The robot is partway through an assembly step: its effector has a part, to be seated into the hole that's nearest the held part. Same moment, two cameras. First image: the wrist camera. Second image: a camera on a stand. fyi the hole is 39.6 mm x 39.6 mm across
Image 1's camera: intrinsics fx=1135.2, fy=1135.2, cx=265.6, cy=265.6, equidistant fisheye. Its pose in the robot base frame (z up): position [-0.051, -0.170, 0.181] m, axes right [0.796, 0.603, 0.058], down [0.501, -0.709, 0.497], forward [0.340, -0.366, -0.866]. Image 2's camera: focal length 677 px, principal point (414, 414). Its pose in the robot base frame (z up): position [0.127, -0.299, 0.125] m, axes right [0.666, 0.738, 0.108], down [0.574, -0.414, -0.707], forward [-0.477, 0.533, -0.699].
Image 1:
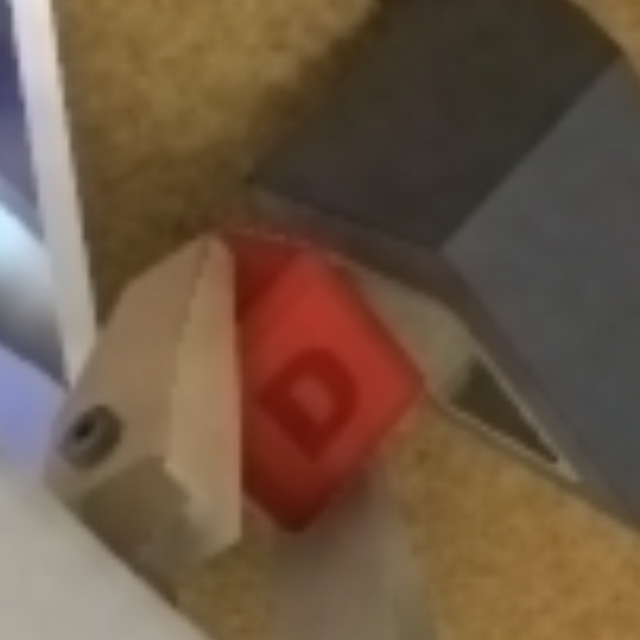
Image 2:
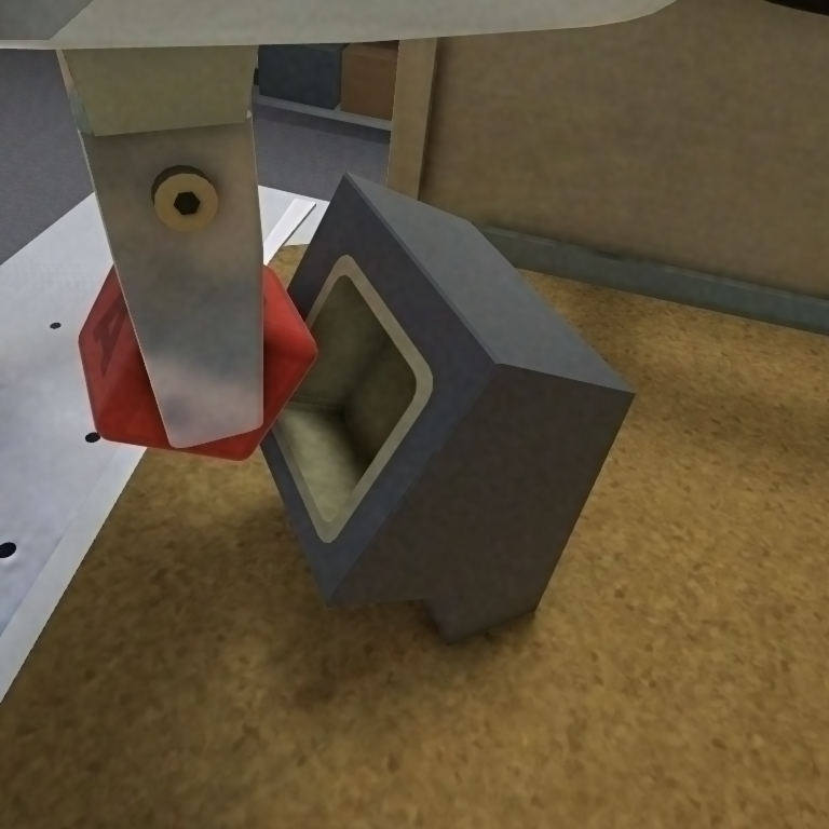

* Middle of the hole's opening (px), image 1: (442, 362)
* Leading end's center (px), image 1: (327, 298)
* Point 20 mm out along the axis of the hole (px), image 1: (361, 447)
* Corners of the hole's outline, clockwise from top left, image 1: (323, 258), (446, 313), (566, 471), (439, 399)
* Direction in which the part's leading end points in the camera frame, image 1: [0.66, -0.71, 0.25]
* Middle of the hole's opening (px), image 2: (335, 395)
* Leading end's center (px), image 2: (264, 364)
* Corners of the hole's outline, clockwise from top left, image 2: (342, 267), (422, 385), (327, 529), (270, 404)
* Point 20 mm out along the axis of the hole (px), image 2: (248, 383)
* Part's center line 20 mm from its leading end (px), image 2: (182, 342)
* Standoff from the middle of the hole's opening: 6.4 mm
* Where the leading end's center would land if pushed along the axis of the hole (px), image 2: (288, 368)
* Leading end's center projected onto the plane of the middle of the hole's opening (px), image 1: (353, 271)
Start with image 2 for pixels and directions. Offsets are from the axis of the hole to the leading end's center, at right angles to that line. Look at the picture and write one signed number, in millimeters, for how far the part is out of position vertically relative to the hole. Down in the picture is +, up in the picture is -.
-4.3 mm
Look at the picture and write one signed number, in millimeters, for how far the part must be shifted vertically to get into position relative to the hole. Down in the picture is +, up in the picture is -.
+4.3 mm
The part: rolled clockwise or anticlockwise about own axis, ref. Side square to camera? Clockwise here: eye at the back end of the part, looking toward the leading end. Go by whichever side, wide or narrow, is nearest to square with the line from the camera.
Clockwise
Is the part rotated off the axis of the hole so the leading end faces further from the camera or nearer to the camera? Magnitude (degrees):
Further, 3°
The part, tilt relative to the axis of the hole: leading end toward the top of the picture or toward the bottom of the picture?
Down
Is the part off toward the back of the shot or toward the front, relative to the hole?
Toward the back
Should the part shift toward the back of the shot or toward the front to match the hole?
Toward the front
